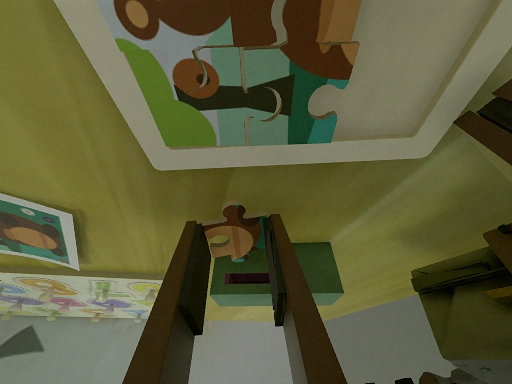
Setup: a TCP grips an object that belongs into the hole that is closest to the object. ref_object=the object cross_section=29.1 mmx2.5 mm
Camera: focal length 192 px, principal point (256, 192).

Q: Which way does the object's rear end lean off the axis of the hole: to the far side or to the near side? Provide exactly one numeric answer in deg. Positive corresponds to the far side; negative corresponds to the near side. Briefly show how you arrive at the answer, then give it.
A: If it were straight, the object would be seen about 23° from end-on
It's seen about 27° from end-on
Its rear end leans 27 - 23 = 4° to the far side, so its leading end points to the near side
Final answer: 4
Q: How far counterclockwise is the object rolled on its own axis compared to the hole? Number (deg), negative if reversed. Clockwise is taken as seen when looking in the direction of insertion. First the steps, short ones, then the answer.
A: Across its leading end, its midline runs from (234, 261) to (246, 258)
Matched to the hole, that would run from (234, 259) to (246, 259)
So it's rolled about 12° counterclockwise
Final answer: 12
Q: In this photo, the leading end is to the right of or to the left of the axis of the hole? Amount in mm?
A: left, 5.6 mm
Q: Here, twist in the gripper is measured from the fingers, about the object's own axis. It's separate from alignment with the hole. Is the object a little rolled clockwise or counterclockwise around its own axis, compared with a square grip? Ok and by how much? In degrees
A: counterclockwise, 6°
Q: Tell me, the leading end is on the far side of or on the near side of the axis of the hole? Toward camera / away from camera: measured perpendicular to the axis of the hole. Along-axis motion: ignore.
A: far side
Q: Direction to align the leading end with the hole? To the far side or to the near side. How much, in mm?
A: near side, 6.9 mm
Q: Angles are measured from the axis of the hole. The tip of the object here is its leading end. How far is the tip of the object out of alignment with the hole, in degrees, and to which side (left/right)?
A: 4 degrees, left
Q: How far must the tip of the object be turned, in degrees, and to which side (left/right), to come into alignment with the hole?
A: 4 degrees, right
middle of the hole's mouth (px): (254, 278)
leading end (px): (240, 259)
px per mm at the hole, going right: 1.6
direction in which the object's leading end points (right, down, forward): [0.01, 0.72, 0.69]
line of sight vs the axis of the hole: 18°
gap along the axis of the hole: 17.0 mm
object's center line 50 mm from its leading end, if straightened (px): (226, 210)
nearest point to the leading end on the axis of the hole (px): (252, 268)
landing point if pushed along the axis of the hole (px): (243, 270)
